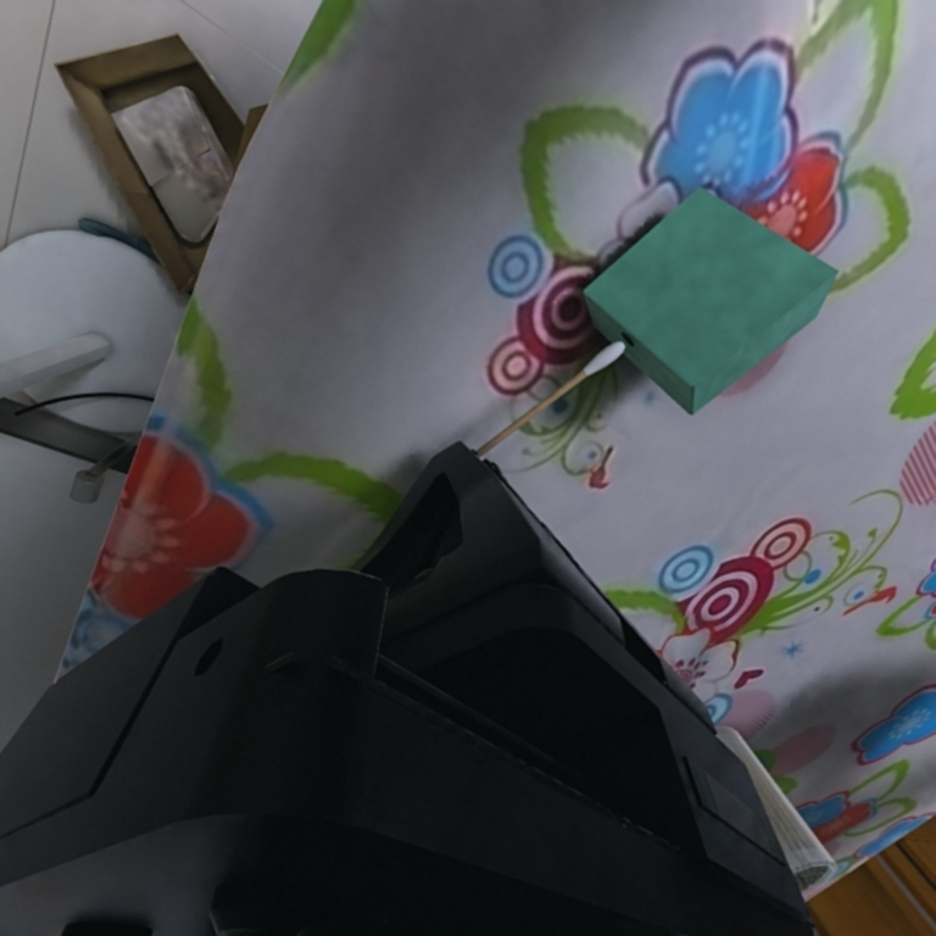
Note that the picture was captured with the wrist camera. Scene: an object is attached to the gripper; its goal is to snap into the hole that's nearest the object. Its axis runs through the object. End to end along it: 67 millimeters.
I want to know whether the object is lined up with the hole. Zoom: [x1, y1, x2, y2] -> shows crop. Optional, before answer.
[520, 280, 680, 440]
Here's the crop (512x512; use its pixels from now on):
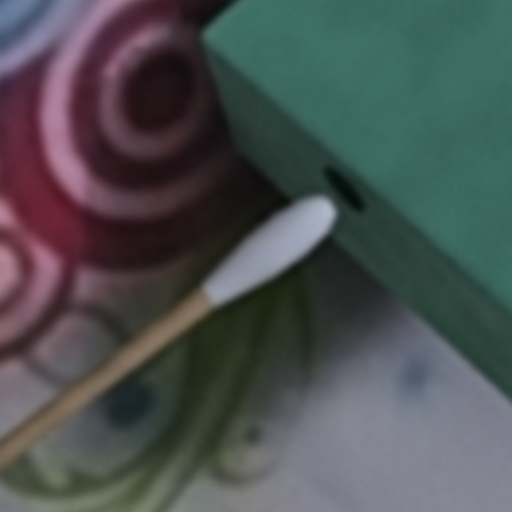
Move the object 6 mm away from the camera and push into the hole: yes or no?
No. Swing the object's tail end 3.5 degrees down in the image and 4.2 degrees towards the camera, pivoting on its leading end. Then make that move, and slide it straight in.
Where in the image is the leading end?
(331, 202)
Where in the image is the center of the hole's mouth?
(344, 189)
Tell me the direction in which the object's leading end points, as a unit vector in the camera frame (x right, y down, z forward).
[0.78, -0.58, -0.24]
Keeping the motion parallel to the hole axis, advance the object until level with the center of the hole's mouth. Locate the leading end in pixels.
(360, 178)
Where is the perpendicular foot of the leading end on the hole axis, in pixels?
(317, 211)
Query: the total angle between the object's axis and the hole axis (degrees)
5.5
